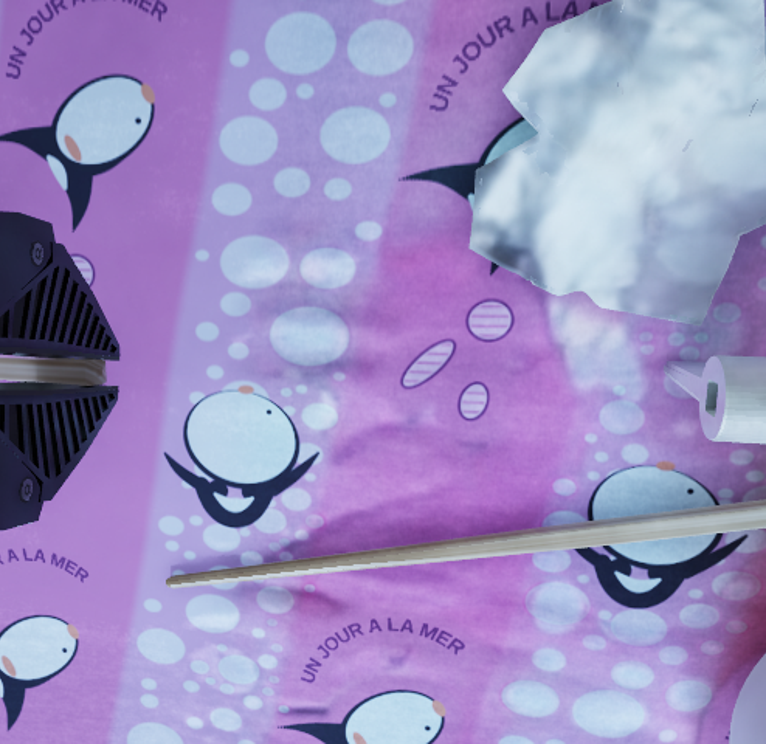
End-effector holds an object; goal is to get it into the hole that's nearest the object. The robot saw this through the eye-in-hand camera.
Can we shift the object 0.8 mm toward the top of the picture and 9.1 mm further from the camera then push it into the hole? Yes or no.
No. Tilt the object's tail end 23 degrees nearer to the camera, pivoting on its leading end. Roll it 2 degrees clockwise, as seen from its tail end. Then make that move, and push it straight in.
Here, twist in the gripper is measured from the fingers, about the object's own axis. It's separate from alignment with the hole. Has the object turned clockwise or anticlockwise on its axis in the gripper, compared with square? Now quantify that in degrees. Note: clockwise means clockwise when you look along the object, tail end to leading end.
Unclear from this view: somewhere between 13 degrees clockwise and 15 degrees anticlockwise. A closer look or another angle would help.
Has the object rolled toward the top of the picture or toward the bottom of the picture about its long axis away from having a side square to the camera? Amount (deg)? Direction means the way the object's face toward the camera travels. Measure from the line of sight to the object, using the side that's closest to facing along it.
Unclear from this view: probably between 4 degrees down and 33 degrees down. I'd look again from closer, or from another side.
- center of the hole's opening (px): (711,397)
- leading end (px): (100,372)
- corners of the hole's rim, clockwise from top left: (708,378), (718,384), (715,418), (705,410)
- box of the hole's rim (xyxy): [705, 378, 718, 418]
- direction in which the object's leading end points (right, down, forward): [0.83, 0.03, -0.55]
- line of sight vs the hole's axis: 74 degrees
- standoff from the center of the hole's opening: 155.7 mm
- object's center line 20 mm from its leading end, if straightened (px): (33,369)
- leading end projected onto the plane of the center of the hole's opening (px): (723,401)
